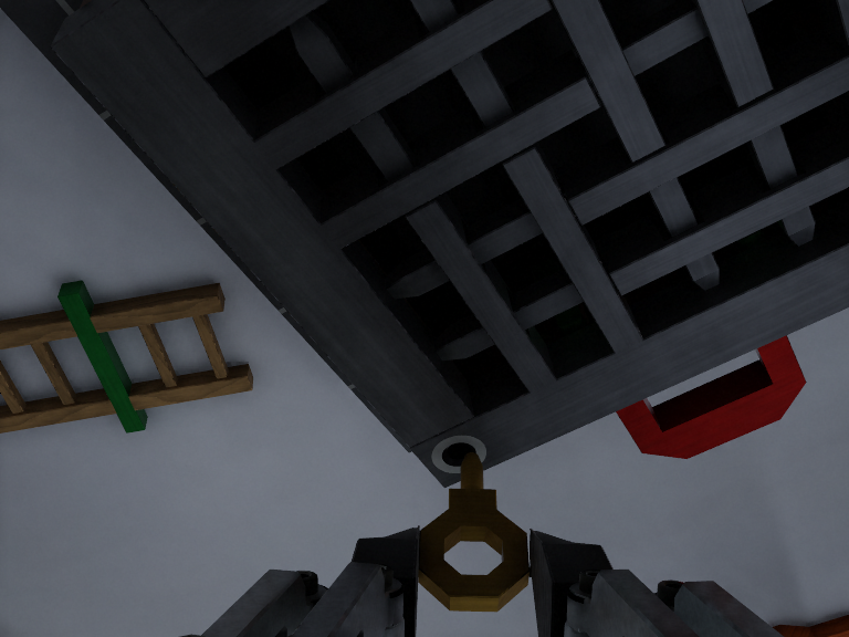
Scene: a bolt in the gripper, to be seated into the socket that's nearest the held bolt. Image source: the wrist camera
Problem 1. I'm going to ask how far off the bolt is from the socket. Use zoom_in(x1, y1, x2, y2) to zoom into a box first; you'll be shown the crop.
zoom_in(380, 390, 530, 540)
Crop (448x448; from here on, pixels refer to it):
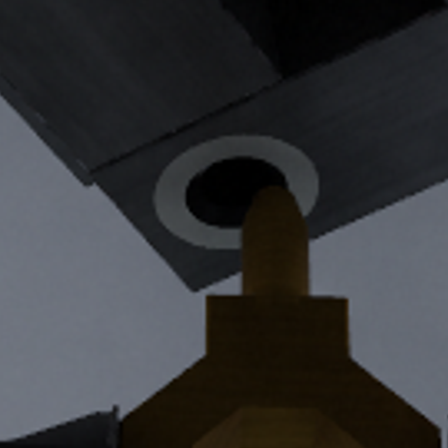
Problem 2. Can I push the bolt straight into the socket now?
No. Tilt the bolt's tail end 7 degrees right, pivoting on its leading end. Move the bolt 3.2 mm left and 2.3 mm to the far side. Then slide it straight in.
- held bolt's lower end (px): (274, 198)
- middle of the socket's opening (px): (236, 192)
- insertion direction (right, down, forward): [-0.09, -0.63, 0.77]
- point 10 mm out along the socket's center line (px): (250, 277)
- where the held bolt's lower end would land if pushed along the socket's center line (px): (269, 169)
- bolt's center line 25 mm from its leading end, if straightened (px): (314, 424)
